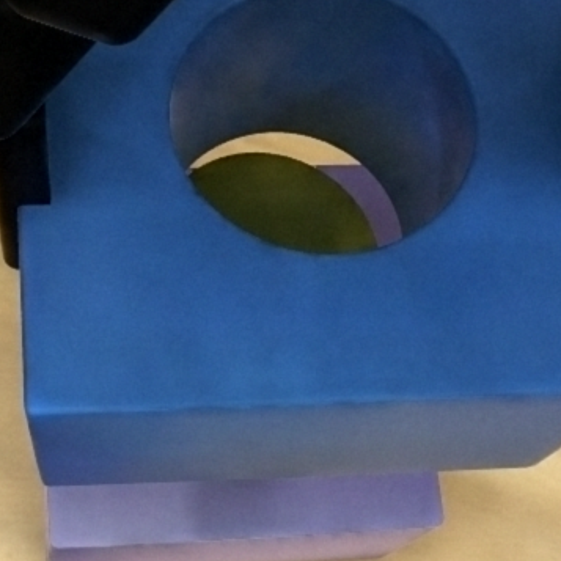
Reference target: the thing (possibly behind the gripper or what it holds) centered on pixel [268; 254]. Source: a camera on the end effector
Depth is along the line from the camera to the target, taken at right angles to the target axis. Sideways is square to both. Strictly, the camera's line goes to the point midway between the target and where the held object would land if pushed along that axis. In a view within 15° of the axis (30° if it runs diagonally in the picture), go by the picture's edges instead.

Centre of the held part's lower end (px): (277, 241)
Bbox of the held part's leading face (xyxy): [29, 23, 554, 488]
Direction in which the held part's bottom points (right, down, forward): [-0.01, 0.28, 0.96]
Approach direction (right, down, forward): [-0.08, 0.28, 0.96]
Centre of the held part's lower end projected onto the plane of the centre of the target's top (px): (265, 263)
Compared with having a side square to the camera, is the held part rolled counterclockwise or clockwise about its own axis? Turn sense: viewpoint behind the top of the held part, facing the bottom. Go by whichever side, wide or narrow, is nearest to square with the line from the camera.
Counterclockwise
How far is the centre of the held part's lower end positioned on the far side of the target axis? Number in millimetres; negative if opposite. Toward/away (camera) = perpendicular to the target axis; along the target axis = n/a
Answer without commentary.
-1.7
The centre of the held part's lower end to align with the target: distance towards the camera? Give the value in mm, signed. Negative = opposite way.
-1.7
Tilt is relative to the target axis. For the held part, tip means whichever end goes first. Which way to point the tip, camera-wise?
Toward the camera.
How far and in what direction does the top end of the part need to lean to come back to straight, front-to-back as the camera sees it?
1.9° away from the camera
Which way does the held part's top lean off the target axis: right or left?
Left
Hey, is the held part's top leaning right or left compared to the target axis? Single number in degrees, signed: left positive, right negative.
3.5
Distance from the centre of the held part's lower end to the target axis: 1.8 mm
